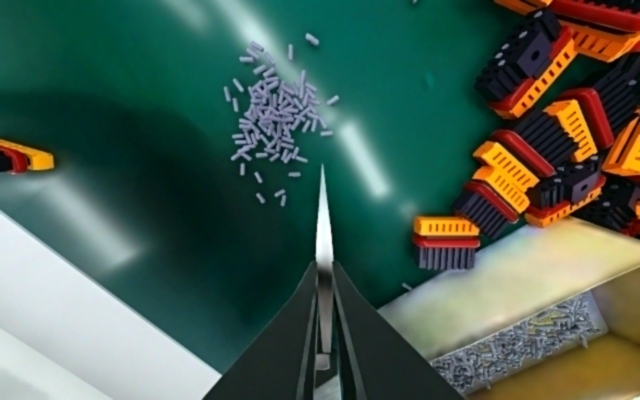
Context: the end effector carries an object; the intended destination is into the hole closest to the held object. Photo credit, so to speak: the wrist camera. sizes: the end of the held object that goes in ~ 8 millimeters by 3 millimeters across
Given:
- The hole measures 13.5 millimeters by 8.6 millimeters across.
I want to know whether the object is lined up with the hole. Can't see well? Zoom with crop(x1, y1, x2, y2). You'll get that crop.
crop(300, 300, 400, 400)
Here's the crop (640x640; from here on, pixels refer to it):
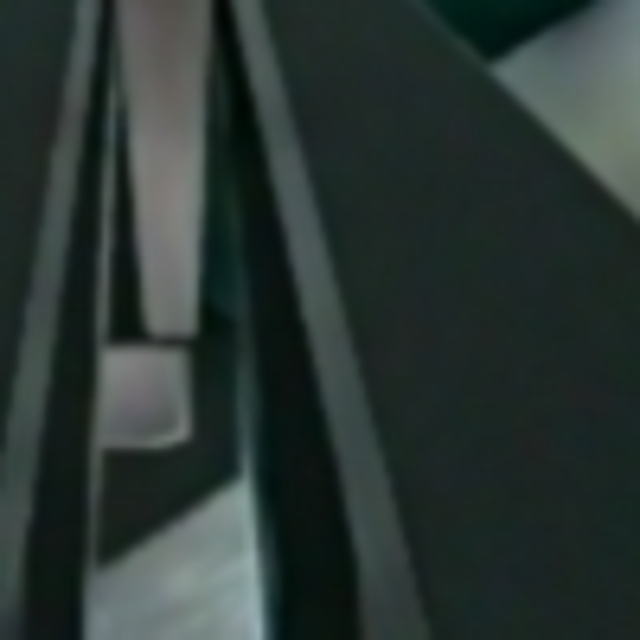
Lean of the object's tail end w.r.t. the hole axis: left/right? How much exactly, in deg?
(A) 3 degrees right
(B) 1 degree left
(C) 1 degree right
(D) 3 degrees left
A
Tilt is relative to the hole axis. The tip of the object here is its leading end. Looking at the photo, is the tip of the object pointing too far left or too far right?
It's pointing too far left.
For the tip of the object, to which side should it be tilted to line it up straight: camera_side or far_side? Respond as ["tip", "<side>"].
["tip", "camera_side"]
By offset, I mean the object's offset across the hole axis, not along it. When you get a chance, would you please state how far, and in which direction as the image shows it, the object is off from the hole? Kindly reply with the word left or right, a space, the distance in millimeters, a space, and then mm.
right 6.7 mm
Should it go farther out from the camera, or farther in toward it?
Farther in toward the camera, 2.9 mm.
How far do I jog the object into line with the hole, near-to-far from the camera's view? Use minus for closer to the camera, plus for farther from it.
-2.9 mm
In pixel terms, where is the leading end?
(170, 328)
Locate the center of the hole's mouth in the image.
(112, 394)
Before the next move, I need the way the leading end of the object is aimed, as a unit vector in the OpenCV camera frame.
[0.03, 0.95, 0.31]
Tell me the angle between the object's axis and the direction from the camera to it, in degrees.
34 degrees
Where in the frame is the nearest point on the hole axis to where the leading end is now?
(109, 370)
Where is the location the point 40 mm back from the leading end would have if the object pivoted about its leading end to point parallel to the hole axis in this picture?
(136, 8)
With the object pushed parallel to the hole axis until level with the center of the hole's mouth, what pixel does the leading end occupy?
(173, 352)
